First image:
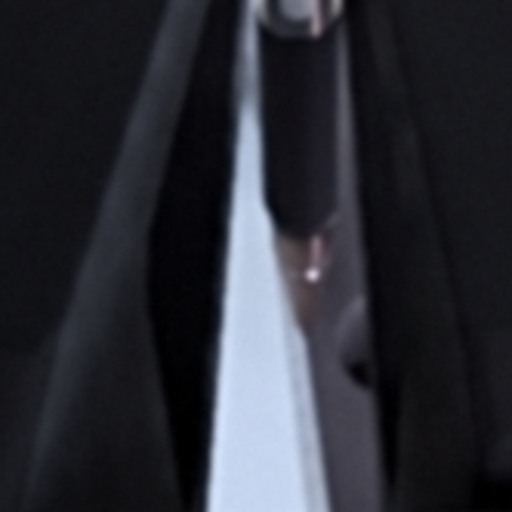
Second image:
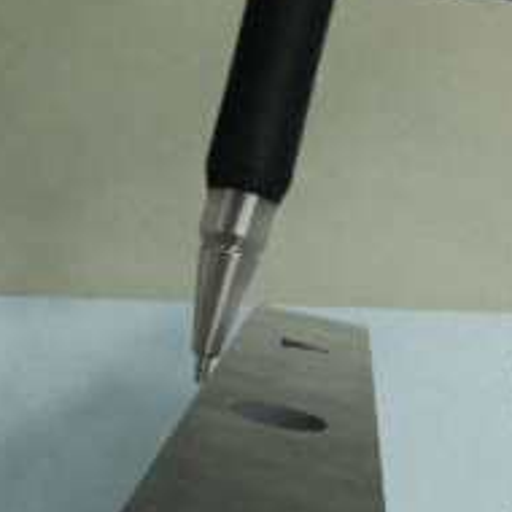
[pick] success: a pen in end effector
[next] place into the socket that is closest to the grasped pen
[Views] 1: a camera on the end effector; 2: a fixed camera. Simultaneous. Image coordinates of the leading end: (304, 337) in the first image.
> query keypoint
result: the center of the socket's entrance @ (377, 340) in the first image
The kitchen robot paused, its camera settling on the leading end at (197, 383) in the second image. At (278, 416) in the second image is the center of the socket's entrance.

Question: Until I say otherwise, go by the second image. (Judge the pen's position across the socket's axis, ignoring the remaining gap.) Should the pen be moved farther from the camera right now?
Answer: No
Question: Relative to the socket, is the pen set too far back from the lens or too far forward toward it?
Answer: Too far back from the lens, 2.2 mm.
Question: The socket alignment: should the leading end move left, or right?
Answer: right
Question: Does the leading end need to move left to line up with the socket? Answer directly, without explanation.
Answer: no
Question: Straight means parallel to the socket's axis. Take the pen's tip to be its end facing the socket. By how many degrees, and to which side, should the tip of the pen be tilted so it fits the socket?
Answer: 2° to the right
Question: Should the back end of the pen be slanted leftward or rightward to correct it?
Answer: It should be slanted leftward.
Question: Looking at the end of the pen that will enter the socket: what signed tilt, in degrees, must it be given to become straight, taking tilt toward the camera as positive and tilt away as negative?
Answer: -13°
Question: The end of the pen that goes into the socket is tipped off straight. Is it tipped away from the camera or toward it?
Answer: toward
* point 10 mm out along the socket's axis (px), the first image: (380, 303)
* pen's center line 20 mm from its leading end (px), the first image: (302, 221)
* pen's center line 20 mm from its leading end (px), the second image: (238, 214)
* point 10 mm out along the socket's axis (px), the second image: (296, 328)
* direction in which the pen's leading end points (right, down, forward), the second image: [-0.22, 0.95, -0.23]
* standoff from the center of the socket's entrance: 1.4 mm
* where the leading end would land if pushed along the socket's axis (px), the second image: (195, 394)
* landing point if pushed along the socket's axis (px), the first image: (304, 342)
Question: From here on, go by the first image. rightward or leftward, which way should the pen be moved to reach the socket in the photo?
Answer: rightward
